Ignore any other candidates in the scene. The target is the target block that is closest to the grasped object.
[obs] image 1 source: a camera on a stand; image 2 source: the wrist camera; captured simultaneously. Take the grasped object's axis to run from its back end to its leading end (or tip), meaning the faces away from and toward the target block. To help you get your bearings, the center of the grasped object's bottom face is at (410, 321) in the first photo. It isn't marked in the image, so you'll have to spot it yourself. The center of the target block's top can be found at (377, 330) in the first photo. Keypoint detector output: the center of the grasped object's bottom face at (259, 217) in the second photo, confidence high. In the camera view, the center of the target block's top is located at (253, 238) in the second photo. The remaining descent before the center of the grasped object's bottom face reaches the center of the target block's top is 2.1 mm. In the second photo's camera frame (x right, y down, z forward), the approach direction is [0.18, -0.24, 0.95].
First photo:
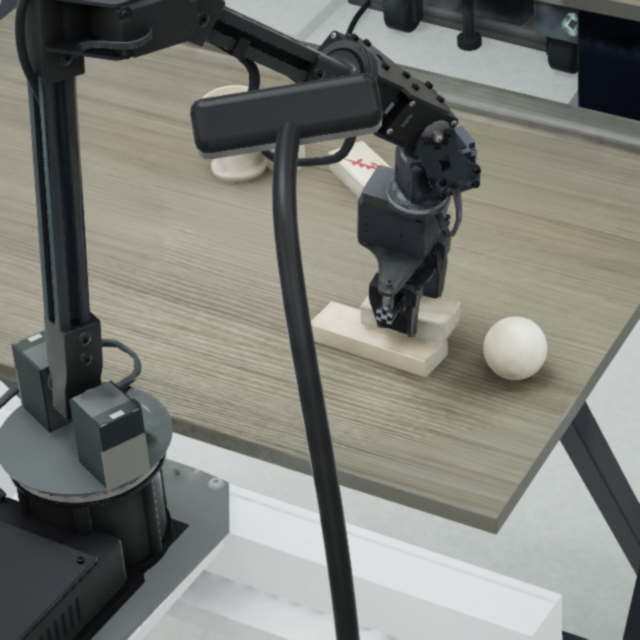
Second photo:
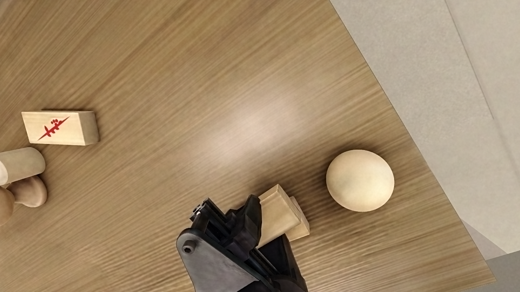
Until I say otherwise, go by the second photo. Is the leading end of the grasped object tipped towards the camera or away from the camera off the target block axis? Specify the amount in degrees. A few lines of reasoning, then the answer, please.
If it were straight, the grasped object would be seen about 35° from end-on
It's seen about 32° from end-on
Its back end leans 35 - 32 = 3° towards the camera, so its leading end points away from the camera
So: Away, 3 degrees
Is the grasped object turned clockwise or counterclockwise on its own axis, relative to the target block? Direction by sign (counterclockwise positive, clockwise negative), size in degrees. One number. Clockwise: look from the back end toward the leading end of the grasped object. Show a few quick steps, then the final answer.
Across its leading end, its midline runs from (248, 203) to (270, 231)
Matched to the target block, that would run from (250, 202) to (268, 232)
So it's rolled about 8° counterclockwise
So: 8
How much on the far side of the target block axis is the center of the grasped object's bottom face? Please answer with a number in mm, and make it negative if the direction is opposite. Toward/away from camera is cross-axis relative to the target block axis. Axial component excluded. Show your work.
The second photo: leading end at (259, 217), target block at (253, 238)
The first photo: leading end at (410, 321), target block at (377, 330)
Let g be the gap along the axis, d the offset away from the second photo's camera, and s the offset to the right in the second photo
s ≈ -0.1 mm
In the second photo it looks -16.1 mm out along the axis: 0.64 g + 0.77 d = -16.1
In the first photo it looks 4.4 mm out along the axis: 0.8 g - 0.11 d - 0.59 s = 4.4
Solving: g = 2.3 mm, d = -22.8 mm
So: -22.8
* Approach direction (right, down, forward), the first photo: [0.07, 0.80, 0.59]
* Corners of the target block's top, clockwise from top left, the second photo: (201, 241), (292, 203), (310, 234), (219, 267)
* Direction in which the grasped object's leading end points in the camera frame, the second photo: [0.15, -0.21, 0.97]
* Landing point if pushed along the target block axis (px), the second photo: (260, 215)
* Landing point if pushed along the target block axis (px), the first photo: (410, 324)
